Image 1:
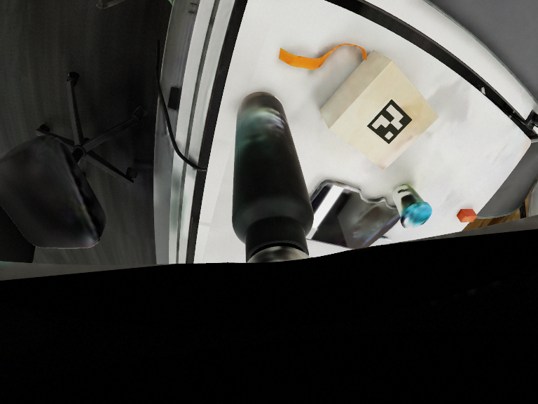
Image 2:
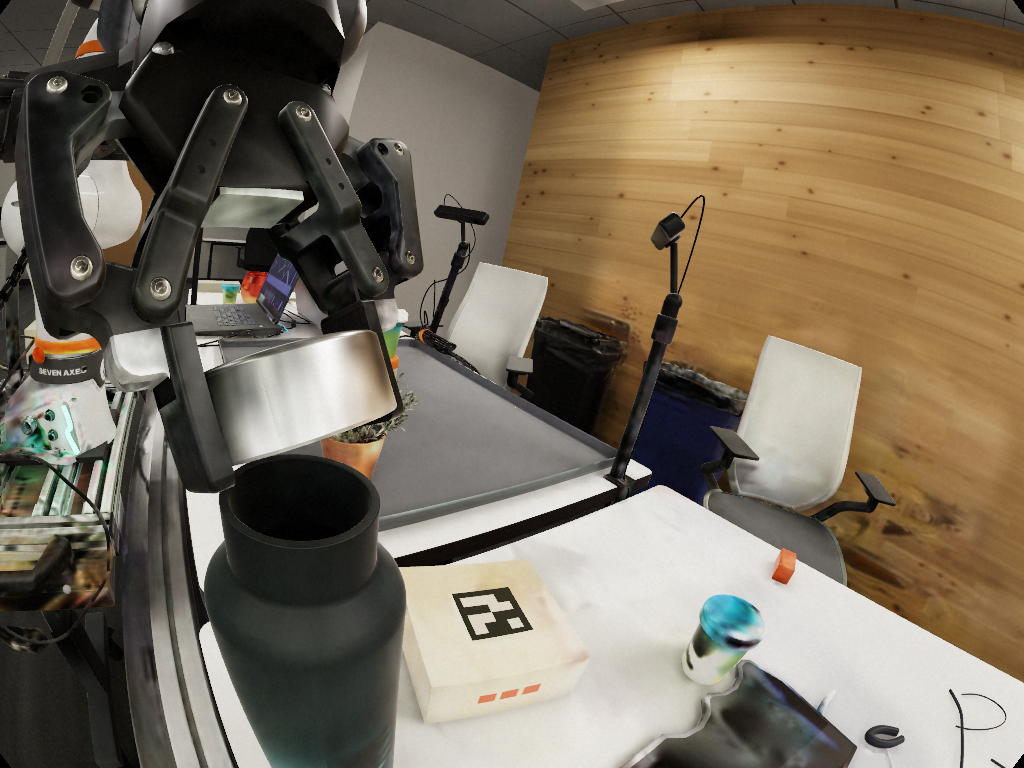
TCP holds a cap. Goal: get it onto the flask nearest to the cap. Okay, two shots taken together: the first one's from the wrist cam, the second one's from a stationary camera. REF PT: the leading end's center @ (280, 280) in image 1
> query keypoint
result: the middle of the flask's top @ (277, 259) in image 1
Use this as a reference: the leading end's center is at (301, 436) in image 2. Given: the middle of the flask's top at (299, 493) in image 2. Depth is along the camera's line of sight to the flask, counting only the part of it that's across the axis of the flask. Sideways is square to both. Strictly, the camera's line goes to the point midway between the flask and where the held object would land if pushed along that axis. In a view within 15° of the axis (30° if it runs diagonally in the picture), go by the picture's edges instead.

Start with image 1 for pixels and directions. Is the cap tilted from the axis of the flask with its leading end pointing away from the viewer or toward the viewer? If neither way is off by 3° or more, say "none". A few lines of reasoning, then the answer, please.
If it were straight, the cap would be seen about 62° from end-on
It's seen about 33° from end-on
Its tail end leans 62 - 33 = 29° toward the viewer, so its leading end points away from the viewer
Answer: away
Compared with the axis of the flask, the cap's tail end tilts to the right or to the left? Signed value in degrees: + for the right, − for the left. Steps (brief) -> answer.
Leading end at (280, 280)
10 mm back along its center line: (280, 288)
If it were straight, that would be at (282, 293)
The difference has a component of 0.8 px to the left
At about 1.44 px/mm, that's 0.8 / 1.44 = 0.6 mm
Its tail end leans asin(0.6 / 10) = 3° that way, so its leading end points to the right
Answer: -3
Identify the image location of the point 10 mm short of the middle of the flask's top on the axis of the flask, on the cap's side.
(278, 270)
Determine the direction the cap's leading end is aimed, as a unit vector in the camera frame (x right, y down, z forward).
[0.03, -0.27, 0.96]
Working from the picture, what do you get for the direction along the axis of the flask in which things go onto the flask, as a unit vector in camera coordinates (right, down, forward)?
[-0.07, -0.69, 0.72]
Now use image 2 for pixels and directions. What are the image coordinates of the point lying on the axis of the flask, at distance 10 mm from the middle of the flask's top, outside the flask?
(298, 463)
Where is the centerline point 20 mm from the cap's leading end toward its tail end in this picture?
(280, 365)
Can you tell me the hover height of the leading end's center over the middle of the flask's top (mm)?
18.5 mm
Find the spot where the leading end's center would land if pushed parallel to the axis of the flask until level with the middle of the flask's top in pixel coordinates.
(301, 493)
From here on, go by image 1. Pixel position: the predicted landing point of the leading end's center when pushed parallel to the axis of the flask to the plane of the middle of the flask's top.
(278, 259)
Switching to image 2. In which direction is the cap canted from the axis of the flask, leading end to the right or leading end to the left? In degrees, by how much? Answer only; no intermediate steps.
right, 19°
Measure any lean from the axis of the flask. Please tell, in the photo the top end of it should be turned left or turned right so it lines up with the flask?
right
